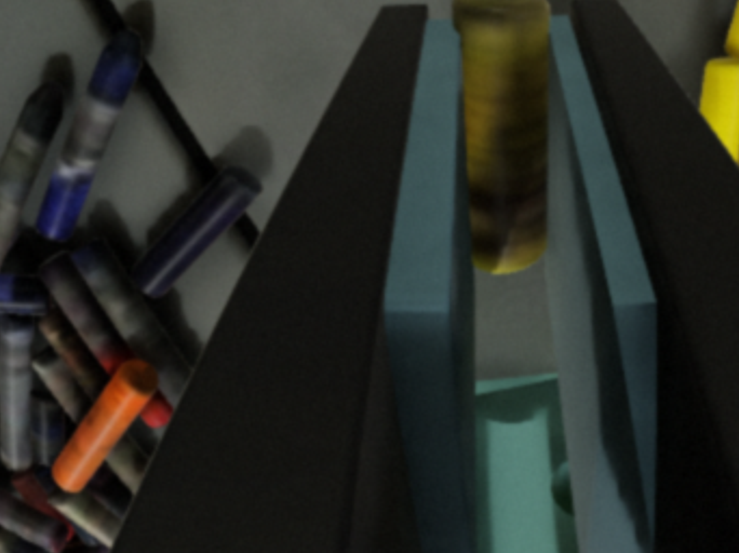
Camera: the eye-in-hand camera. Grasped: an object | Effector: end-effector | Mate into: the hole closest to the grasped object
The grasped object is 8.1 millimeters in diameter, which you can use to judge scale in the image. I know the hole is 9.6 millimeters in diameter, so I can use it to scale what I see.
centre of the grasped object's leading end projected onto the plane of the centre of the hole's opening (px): (517, 439)
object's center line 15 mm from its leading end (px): (504, 123)
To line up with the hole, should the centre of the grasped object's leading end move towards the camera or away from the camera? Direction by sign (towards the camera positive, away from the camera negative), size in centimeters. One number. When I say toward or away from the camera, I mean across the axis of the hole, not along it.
0.73
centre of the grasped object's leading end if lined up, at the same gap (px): (600, 304)
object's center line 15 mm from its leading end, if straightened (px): (498, 125)
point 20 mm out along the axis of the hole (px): (598, 372)
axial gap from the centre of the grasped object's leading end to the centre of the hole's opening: 2.92 cm
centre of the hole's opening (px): (592, 485)
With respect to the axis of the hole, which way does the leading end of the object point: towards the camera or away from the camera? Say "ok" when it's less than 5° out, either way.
ok
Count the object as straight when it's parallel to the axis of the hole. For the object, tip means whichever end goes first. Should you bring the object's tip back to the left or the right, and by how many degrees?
The right, 2°
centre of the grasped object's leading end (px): (506, 257)
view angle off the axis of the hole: 35°
